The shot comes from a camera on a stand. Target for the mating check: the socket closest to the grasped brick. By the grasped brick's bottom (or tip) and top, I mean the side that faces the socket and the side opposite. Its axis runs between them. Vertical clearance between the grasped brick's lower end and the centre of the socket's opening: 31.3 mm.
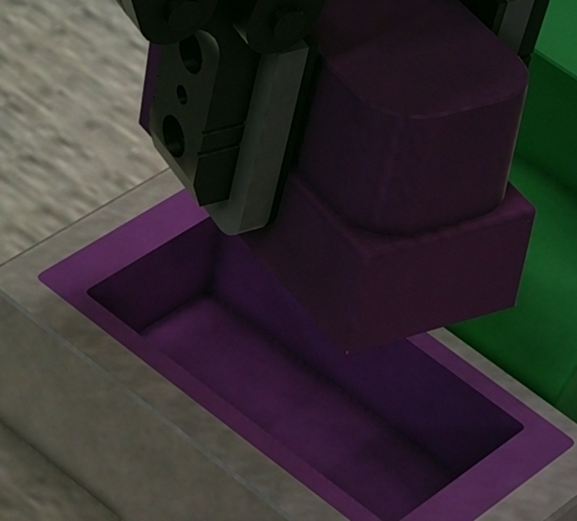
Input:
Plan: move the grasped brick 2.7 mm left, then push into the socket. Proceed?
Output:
No. That move goes the wrong way. Swing the grasped brick's top 3° right and 4° towards the camera, pivoting on its bottom. Roll it 17° counterclockwise, as seen from its top. Move the grasped brick 2.7 mm right. Then slide it straight in.
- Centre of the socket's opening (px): (304, 358)
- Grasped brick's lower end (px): (322, 211)
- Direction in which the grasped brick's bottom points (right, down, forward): [-0.13, 0.79, 0.60]
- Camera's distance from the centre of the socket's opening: 49.7 cm
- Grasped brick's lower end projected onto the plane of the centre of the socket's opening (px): (287, 356)
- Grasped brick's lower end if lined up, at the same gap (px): (339, 213)
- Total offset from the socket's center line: 2.7 mm
